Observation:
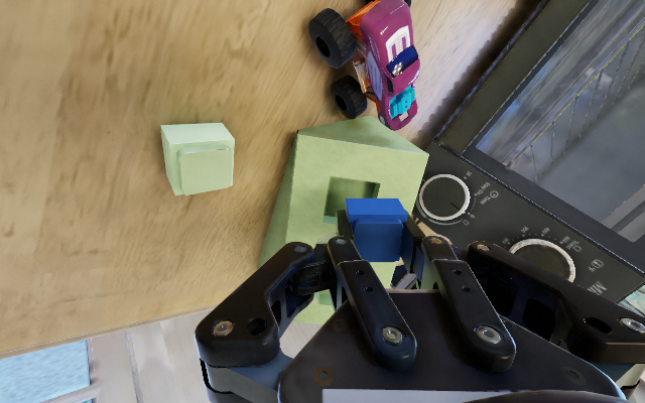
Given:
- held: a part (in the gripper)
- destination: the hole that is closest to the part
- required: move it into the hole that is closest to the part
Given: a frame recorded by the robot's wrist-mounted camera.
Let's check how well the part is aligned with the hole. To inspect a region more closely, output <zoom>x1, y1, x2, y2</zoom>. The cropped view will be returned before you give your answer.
<zoom>270, 120, 420, 270</zoom>
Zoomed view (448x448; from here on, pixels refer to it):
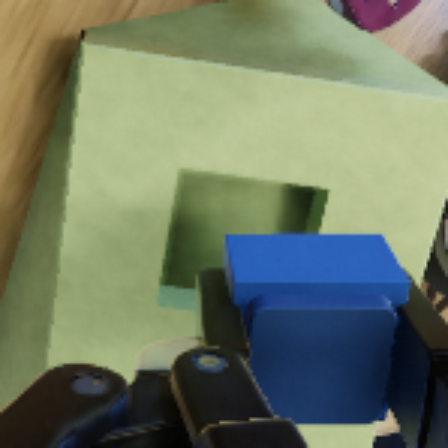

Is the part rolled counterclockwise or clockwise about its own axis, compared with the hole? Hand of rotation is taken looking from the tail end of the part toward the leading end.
Counterclockwise

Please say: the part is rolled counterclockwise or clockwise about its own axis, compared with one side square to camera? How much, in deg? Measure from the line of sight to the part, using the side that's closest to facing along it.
Clockwise, 20°

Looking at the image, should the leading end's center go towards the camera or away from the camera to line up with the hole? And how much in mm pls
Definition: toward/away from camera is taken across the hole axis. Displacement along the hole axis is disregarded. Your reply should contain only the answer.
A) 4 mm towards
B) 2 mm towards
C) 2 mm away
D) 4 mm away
A

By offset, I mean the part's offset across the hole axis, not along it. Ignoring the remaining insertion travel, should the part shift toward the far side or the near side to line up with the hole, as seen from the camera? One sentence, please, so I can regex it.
It should shift toward the near side.

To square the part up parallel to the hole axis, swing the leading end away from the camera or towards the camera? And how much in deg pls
Away, 5°

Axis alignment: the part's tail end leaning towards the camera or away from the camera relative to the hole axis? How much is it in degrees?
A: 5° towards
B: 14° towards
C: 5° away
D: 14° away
C

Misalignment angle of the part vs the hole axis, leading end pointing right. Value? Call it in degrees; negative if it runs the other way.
2

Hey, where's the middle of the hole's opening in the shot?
(240, 249)

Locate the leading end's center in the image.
(296, 302)

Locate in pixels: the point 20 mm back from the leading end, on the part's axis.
(314, 357)

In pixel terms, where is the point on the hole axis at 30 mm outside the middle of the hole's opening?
(256, 305)

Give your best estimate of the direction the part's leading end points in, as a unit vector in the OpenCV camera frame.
[-0.01, -0.46, 0.89]

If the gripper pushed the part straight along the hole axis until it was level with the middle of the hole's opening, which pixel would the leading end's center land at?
(278, 254)

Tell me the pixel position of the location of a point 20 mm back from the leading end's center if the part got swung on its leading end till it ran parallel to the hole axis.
(315, 349)
